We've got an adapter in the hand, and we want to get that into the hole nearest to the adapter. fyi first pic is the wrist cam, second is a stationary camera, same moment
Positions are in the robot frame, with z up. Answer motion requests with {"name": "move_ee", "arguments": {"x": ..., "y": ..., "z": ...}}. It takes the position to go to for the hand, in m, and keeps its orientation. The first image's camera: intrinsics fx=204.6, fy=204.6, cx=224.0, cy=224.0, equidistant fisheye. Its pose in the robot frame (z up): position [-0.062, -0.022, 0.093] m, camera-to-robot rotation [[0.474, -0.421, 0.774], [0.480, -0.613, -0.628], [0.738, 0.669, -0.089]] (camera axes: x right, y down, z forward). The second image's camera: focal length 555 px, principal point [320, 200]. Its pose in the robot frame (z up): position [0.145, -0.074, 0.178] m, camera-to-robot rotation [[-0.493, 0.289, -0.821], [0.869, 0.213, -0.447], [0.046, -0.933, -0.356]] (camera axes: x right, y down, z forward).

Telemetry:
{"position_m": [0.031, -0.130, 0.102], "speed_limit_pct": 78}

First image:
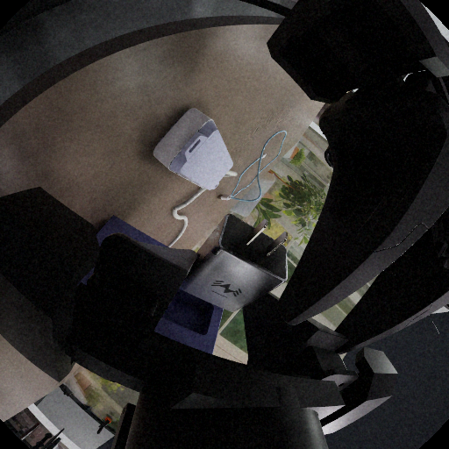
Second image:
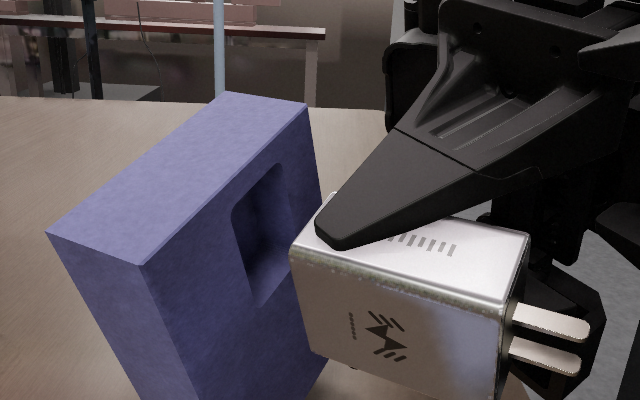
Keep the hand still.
{"name": "move_ee", "arguments": {"x": 0.031, "y": -0.130, "z": 0.102}}
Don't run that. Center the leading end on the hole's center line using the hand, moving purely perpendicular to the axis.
{"name": "move_ee", "arguments": {"x": 0.017, "y": -0.130, "z": 0.100}}
